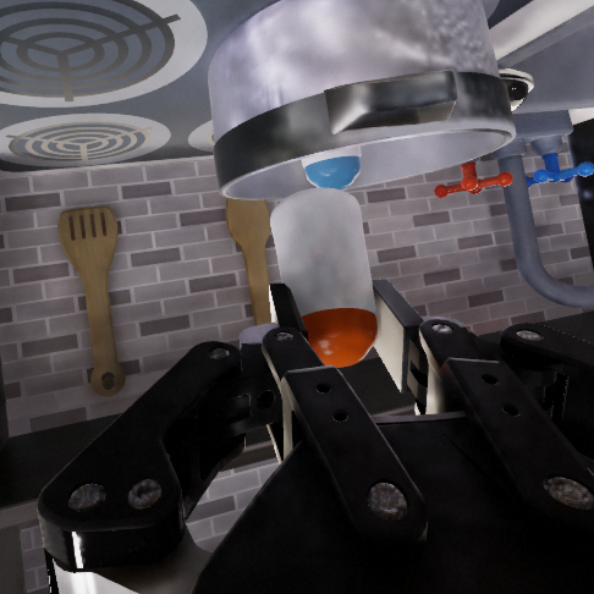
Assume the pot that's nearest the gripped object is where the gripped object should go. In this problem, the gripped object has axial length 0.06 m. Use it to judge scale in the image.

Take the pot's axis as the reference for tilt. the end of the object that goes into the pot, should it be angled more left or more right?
right

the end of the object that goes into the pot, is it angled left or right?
left

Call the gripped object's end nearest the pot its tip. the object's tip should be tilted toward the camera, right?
yes

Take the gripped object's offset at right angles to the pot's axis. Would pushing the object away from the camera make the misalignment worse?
No

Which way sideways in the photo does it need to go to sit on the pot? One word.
right

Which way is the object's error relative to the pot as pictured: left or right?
Left
